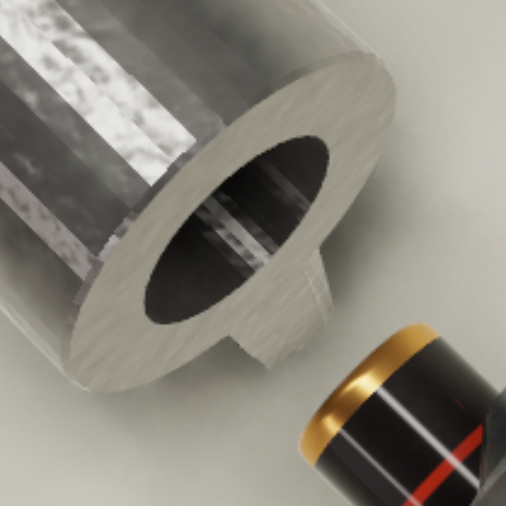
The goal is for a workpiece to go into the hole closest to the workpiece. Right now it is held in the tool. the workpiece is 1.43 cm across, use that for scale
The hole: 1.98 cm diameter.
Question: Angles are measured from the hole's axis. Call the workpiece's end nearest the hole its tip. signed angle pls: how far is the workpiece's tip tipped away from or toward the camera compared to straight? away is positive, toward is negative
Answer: -7.5°

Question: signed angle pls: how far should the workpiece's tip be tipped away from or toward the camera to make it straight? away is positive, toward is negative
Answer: +7.5°

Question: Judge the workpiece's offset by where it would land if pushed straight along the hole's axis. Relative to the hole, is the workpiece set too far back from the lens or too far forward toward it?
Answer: Too far forward toward the lens, 2.0 mm.

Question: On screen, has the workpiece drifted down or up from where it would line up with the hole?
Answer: Down

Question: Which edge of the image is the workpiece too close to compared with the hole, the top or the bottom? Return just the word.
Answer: bottom

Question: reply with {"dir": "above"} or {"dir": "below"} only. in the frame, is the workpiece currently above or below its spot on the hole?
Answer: {"dir": "below"}
